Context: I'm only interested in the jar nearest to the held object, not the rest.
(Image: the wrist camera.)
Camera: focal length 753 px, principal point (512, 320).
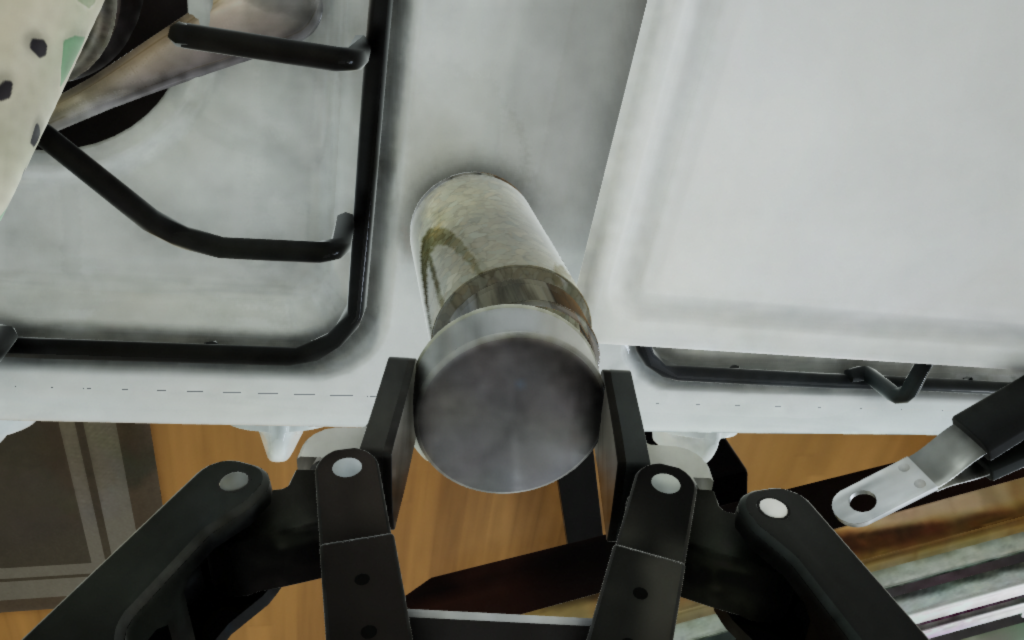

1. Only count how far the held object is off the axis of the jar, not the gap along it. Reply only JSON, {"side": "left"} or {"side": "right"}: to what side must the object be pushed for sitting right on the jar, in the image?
{"side": "right"}
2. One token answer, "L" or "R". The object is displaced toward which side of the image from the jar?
L
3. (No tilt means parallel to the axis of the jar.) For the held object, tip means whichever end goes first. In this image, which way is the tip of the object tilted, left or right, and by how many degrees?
Right, 4 degrees
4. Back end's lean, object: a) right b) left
b
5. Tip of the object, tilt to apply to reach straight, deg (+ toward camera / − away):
3°
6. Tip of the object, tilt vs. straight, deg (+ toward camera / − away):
-3°
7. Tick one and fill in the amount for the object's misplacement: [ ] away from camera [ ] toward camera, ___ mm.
Away from camera, 1 mm
